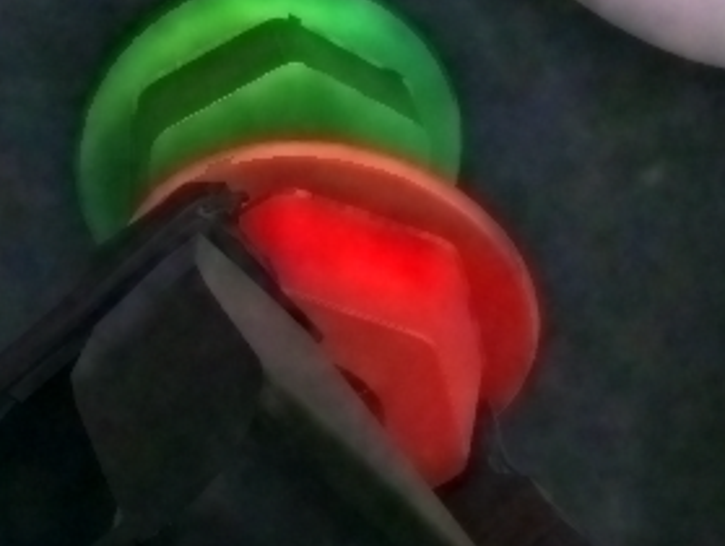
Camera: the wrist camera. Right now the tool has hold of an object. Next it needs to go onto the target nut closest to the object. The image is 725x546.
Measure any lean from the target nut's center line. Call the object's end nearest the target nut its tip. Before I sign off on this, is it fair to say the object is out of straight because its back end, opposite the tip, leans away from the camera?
Yes
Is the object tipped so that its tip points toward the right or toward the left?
Its tip points toward the right.
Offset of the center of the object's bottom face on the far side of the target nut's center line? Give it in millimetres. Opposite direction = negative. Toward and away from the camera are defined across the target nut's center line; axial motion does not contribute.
3.1
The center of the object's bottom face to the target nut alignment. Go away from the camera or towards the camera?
Towards
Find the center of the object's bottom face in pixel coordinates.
(326, 299)
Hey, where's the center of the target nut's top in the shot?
(289, 213)
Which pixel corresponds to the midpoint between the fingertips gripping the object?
(306, 329)
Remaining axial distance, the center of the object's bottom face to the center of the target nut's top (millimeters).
10.6 mm
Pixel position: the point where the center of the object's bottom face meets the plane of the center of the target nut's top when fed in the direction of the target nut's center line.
(306, 242)
